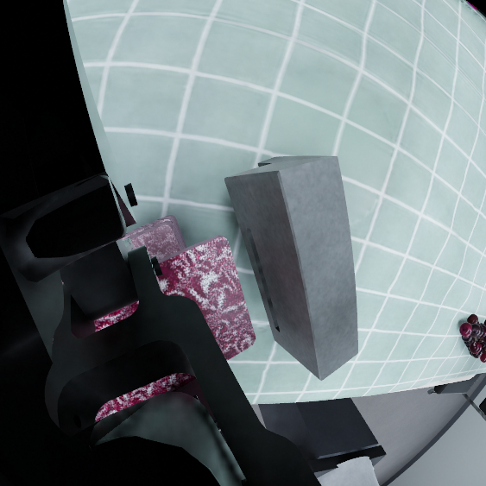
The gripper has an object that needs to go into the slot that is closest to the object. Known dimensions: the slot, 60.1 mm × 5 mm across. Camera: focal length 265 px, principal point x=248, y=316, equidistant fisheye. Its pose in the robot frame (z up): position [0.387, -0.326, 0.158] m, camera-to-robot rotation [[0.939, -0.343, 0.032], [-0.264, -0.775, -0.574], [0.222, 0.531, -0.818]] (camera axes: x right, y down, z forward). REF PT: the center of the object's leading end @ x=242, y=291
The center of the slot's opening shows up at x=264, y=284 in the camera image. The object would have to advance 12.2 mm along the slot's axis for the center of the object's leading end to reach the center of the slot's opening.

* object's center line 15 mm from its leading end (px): x=215, y=305
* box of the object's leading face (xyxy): [225, 235, 257, 340]
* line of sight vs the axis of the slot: 69.1°
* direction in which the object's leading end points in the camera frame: [0.78, -0.46, 0.42]
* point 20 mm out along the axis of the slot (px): x=229, y=303
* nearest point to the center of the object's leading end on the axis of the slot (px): x=243, y=295
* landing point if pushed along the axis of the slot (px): x=263, y=280
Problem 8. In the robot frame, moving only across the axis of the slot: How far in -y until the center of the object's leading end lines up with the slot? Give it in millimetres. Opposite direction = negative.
2.4
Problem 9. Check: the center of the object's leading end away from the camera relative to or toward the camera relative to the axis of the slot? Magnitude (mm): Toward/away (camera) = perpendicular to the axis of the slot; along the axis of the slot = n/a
1.6 mm toward
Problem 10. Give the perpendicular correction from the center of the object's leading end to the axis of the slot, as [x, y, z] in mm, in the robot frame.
[-0.1, -2.4, -0.4]
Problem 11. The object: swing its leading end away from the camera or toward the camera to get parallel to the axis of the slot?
toward
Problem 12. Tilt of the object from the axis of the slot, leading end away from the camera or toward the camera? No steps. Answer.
away
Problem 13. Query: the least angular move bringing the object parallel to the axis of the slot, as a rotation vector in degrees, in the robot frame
[1, -9, 5]
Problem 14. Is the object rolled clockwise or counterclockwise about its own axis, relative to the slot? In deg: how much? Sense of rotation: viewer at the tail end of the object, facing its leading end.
3.4° counterclockwise
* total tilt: 10.7°
